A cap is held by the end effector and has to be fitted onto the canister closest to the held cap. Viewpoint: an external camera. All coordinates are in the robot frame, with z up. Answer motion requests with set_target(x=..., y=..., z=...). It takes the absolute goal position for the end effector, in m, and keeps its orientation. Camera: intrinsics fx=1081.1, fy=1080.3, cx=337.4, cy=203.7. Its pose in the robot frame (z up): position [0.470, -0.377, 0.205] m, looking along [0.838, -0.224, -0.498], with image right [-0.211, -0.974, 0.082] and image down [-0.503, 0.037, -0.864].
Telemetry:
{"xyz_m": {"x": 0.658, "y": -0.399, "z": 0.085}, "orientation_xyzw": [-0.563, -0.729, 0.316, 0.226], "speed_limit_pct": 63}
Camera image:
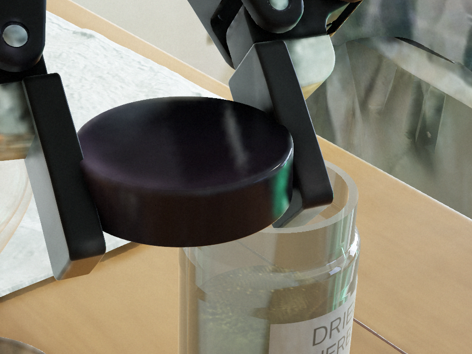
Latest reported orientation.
[-0.563, -0.729, 0.316, 0.226]
